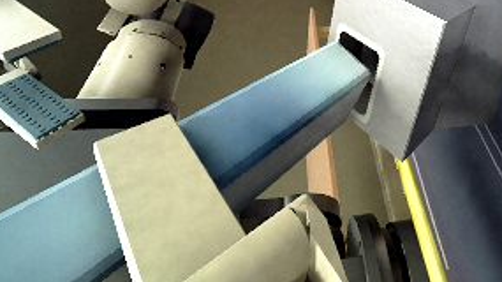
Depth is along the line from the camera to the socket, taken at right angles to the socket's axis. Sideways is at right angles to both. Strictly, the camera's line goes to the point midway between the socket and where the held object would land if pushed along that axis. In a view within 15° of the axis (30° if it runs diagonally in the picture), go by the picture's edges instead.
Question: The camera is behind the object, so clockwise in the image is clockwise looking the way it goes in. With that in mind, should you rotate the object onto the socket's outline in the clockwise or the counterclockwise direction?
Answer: Rotate it in the counterclockwise direction.
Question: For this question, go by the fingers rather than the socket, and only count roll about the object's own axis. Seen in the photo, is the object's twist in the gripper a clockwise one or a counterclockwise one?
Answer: It's a clockwise twist.
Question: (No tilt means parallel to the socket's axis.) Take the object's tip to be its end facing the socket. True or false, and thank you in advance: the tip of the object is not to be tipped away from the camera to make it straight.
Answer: True
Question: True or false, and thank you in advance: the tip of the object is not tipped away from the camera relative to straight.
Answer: False
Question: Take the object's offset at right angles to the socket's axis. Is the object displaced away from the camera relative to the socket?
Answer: Yes
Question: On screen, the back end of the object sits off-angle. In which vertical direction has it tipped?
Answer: Down
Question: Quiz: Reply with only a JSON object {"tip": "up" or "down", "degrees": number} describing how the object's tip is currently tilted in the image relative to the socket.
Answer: {"tip": "up", "degrees": 3}
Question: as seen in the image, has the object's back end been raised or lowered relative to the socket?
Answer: it's been lowered.
